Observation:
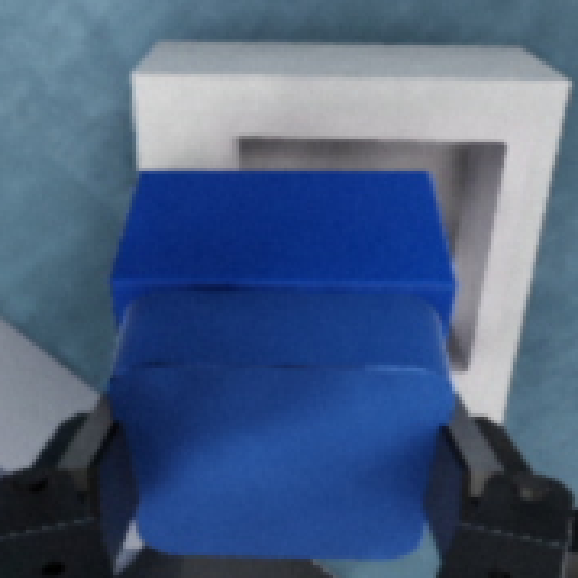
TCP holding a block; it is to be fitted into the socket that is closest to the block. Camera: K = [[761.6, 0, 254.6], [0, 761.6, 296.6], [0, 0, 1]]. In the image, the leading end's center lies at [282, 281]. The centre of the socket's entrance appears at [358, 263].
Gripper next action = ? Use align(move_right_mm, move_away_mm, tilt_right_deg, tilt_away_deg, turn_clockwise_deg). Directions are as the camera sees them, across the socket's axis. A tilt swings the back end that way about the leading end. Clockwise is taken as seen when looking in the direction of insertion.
align(19.5, 2.5, 2, -13, 1)
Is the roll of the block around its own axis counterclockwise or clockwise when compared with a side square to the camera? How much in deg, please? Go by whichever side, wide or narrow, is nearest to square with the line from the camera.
0.6° counterclockwise
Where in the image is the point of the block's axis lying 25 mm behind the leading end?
[280, 354]
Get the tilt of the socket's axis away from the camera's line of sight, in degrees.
26.1
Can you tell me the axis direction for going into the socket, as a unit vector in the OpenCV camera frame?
[0.04, -0.47, 0.88]
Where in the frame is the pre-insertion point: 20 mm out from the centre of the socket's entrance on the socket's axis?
[365, 300]
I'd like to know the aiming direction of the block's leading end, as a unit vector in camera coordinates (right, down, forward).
[0.04, -0.66, 0.75]
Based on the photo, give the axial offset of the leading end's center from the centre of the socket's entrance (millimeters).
11.6
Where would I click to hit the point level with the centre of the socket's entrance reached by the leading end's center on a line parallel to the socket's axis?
[282, 261]
